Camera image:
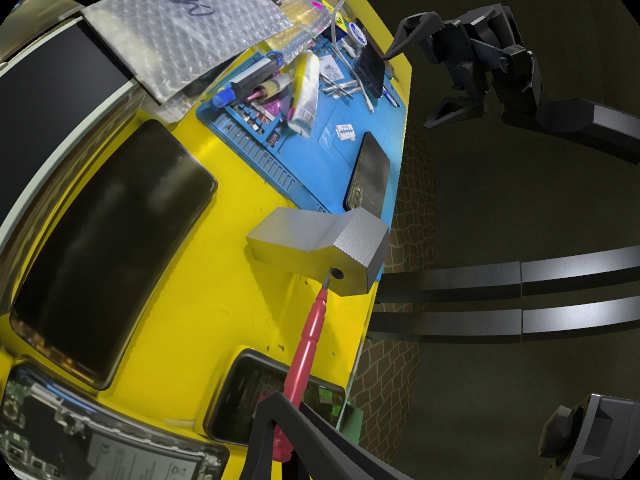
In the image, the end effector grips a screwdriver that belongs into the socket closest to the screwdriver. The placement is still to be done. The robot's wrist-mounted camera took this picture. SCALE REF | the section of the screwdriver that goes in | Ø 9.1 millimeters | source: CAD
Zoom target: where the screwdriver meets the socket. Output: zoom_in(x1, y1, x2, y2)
zoom_in(260, 220, 360, 320)
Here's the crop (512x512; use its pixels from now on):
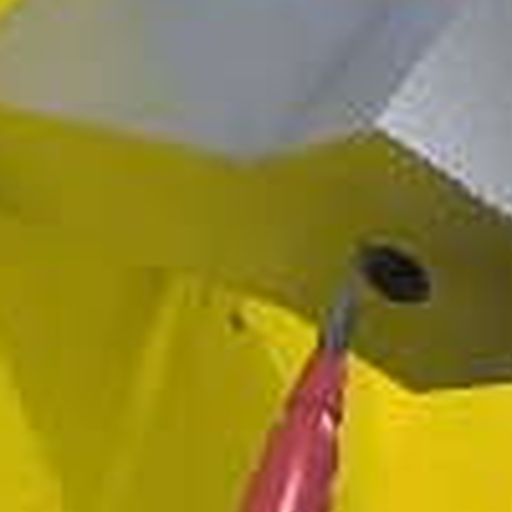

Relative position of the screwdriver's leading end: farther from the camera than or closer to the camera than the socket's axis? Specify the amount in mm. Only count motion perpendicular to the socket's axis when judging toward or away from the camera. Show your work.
Leading end at (364, 236), socket at (394, 275)
Gap along the axis ≈ 2.6 mm
Pushed straight in, it lands at (373, 223)
Its miss has a component of 31.6 px closer to the camera
Scale that way ≈ 4.61 px/mm
Offset = 31.6 / 4.61 = 6.9 mm
So: 6.9 mm closer

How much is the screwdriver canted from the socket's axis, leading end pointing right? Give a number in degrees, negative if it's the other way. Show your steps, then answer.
Leading end at (364, 236)
30 mm back along its center line: (305, 435)
If it were straight, that would be at (245, 407)
The difference has a component of 65.6 px right
At about 8.71 px/mm, that's 65.6 / 8.71 = 7.5 mm
Its back end leans asin(7.5 / 30) = 14° that way, so its leading end points left
So: -14
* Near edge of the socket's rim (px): (408, 255)
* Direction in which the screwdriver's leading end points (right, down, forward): [0.25, -0.70, 0.67]
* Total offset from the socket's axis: 9.2 mm
